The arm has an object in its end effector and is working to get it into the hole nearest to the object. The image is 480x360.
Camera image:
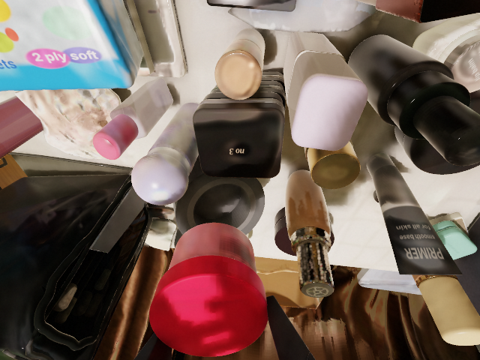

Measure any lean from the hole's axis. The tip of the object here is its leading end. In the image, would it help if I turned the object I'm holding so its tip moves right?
No
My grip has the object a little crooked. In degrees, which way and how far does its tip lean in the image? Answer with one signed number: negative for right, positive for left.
-15°
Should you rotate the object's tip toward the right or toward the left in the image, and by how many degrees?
Toward the left, 15°
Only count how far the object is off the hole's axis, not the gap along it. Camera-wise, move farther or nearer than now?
Farther
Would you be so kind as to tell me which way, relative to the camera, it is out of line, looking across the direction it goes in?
Toward the camera
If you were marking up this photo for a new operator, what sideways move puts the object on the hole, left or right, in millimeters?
Right, 18.7 mm
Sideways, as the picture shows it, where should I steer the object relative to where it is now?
Further right
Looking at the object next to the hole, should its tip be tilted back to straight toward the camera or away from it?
Its tip should be tilted back toward the camera.
